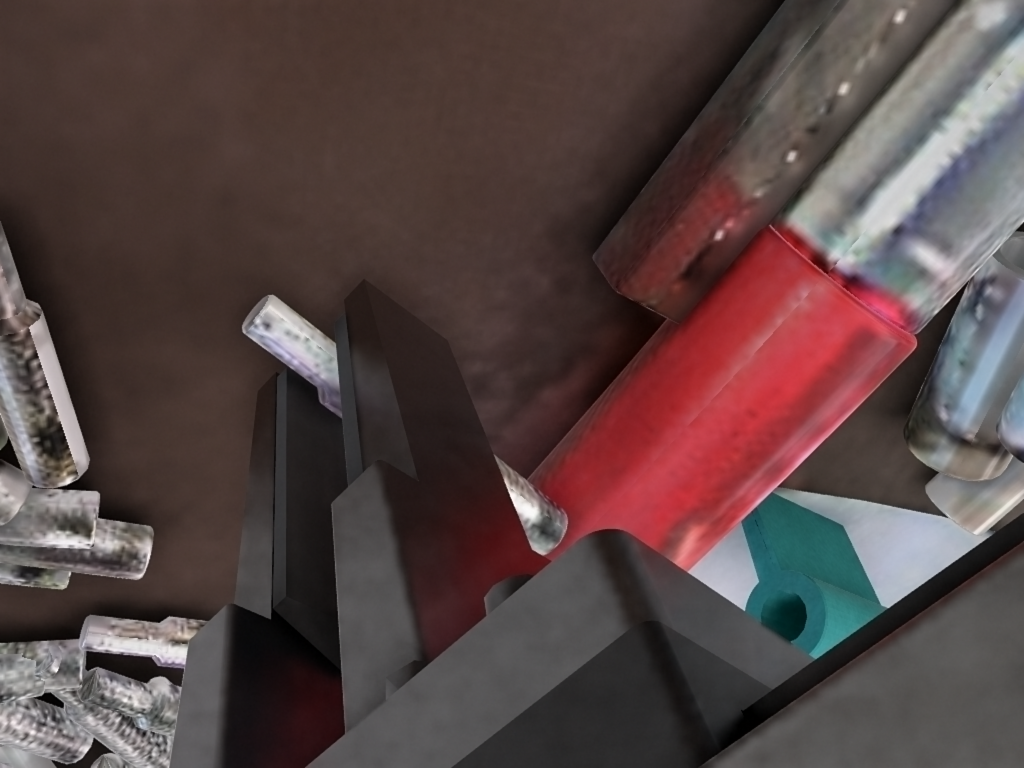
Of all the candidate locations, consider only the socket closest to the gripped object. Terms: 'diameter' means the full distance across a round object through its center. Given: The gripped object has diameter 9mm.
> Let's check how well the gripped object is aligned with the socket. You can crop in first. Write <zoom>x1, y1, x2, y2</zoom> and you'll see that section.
<zoom>500, 268, 1000, 768</zoom>
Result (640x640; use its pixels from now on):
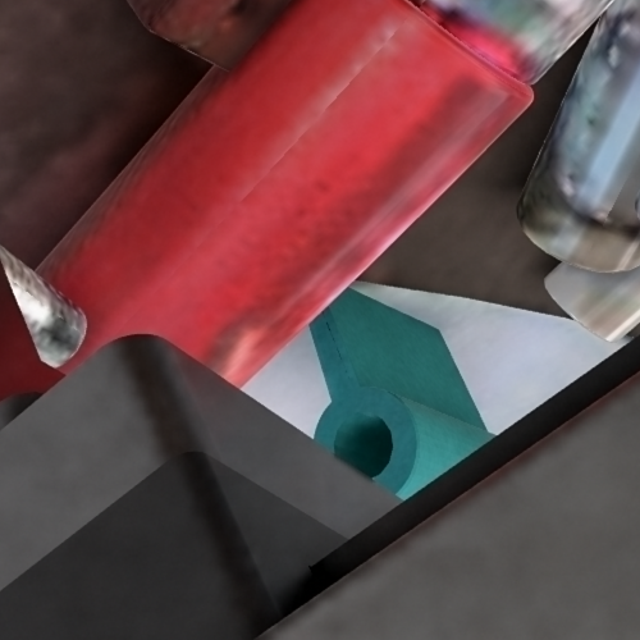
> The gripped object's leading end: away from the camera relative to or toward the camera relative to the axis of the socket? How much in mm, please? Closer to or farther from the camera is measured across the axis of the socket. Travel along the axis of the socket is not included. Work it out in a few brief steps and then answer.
Leading end at (61, 339), socket at (362, 445)
Gap along the axis ≈ 58.4 mm
Pushed straight in, it lands at (343, 438)
Its miss has a component of 20.9 px away from the camera
Scale that way ≈ 5.84 px/mm
Offset = 20.9 / 5.84 = 3.6 mm
Answer: Away, 3.6 mm
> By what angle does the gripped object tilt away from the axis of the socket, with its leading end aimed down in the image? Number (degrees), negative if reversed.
15
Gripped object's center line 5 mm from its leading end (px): (33, 318)
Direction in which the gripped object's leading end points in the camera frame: [0.68, 0.58, 0.45]
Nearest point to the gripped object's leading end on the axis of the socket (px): (79, 346)
